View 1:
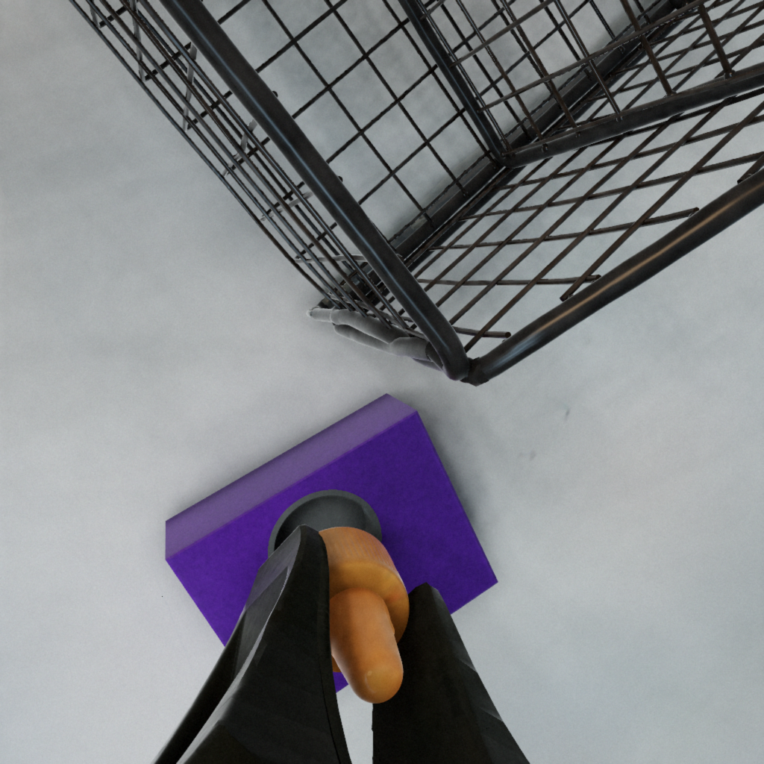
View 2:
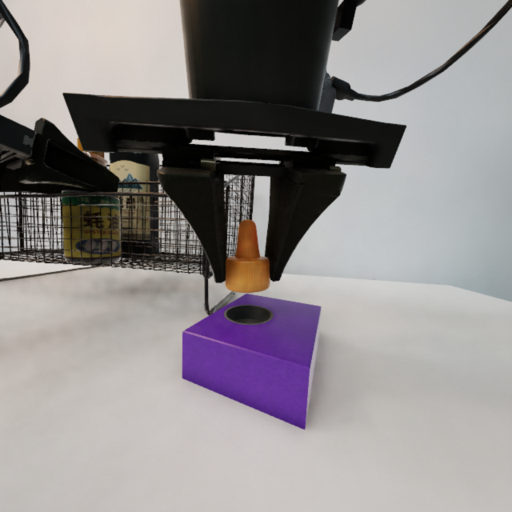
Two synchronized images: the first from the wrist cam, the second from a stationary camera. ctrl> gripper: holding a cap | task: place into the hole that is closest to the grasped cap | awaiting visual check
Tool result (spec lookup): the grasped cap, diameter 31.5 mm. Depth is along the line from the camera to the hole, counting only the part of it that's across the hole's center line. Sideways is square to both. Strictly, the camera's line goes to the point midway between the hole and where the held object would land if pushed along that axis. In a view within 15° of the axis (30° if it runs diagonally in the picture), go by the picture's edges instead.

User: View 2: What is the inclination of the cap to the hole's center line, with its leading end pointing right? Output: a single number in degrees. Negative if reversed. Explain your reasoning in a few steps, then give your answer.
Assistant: Leading end at (247, 285)
30 mm back along its center line: (247, 243)
If it were straight, that would be at (249, 243)
The difference has a component of 2.0 px left
At about 1.46 px/mm, that's 2.0 / 1.46 = 1.4 mm
Its rear end leans asin(1.4 / 30) = 3° that way, so its leading end points right
So: 3
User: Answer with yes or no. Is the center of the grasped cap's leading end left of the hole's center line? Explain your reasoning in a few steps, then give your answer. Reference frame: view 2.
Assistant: Leading end at (247, 285), hole at (248, 313)
Gap along the axis ≈ 20.9 mm
Pushed straight in, it lands at (246, 314)
Its miss has a component of 2.2 px left
Scale that way ≈ 1.39 px/mm
Offset = 2.2 / 1.39 = 1.6 mm
So: Yes
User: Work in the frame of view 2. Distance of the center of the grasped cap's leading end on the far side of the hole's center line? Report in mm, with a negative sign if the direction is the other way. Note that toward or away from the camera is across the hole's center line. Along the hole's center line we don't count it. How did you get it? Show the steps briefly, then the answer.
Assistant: View 2: leading end at (247, 285), hole at (248, 313)
View 1: leading end at (336, 580), hole at (326, 545)
Let g be the gap along the axis, d the offset away from view 2's camera, and s the offset to the right in view 2
s ≈ -1.6 mm
In view 2 it looks 18.7 mm out along the axis: 0.92 g + 0.38 d = 18.7
In view 1 it looks -2.2 mm across the axis (right is positive): 0.91 d + 0.41 s = -2.2
Solving: g = 21.0 mm, d = -1.7 mm
So: -1.7
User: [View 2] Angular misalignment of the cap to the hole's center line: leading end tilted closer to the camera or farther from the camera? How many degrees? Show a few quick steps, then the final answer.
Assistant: If it were straight, the cap would be seen about 75° from end-on
It's seen about 74° from end-on
Its rear end leans 75 - 74 = 1° closer to the camera, so its leading end points farther from the camera
So: 1° farther
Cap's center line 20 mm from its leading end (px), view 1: (353, 619)
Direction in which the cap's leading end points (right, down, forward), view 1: [-0.27, -0.17, 0.95]
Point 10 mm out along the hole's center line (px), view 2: (249, 300)
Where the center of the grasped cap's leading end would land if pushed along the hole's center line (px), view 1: (319, 547)
